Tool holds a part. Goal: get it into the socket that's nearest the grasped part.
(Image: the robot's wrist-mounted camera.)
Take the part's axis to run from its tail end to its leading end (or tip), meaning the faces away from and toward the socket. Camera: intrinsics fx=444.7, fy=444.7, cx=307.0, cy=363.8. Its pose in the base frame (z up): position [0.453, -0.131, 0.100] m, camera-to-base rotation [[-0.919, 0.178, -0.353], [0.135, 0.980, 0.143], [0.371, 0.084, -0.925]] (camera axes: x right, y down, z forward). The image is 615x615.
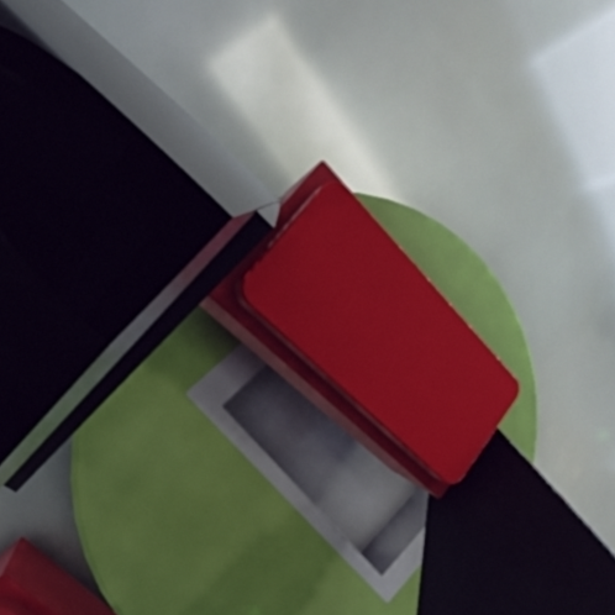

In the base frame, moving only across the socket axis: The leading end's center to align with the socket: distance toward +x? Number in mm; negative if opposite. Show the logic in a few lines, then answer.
Move toward the bottom of the picture ≈ 24.5 mm, along [0.48, 0.88, 0.00]
Move further from the camera ≈ 14.6 mm, along [-0.88, 0.48, 0.00]
x: 24.5 × 0.48 + 14.6 × -0.88 = -1.1 mm
=> -1.1
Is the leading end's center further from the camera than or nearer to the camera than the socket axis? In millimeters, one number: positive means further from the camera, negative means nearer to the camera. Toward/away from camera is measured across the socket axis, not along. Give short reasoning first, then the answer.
Leading end at [344, 340], socket at [354, 451]
Gap along the axis ≈ 4.5 mm
Pushed straight in, it lands at [335, 340]
Its miss has a component of 52.5 px nearer to the camera
Scale that way ≈ 3.59 px/mm
Offset = 52.5 / 3.59 = 14.6 mm
=> -14.6
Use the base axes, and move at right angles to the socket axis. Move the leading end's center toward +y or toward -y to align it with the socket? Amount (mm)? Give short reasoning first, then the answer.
Move toward the bottom of the picture ≈ 24.5 mm, along [0.48, 0.88, 0.00]
Move further from the camera ≈ 14.6 mm, along [-0.88, 0.48, 0.00]
y: 24.5 × 0.88 + 14.6 × 0.48 = 28.6 mm
=> +y, 28.6 mm
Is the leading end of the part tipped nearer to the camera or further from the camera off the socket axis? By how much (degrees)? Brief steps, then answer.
If it were straight, the part would be seen about 27° from end-on
It's seen about 26° from end-on
Its tail end leans 27 - 26 = 1° nearer to the camera, so its leading end points further from the camera
=> further, 1 deg
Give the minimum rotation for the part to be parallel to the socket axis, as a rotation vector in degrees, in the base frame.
[0, -1, 0]
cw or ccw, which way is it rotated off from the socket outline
ccw
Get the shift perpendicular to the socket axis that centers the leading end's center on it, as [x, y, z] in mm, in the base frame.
[-1.1, 28.5, 0.0]
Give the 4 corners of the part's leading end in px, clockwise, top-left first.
[288, 188], [462, 373], [391, 471], [191, 298]
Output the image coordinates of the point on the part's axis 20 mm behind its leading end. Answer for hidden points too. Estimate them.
[389, 345]
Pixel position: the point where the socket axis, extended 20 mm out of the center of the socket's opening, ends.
[398, 476]
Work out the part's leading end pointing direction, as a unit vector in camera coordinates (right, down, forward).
[-0.36, -0.09, 0.93]
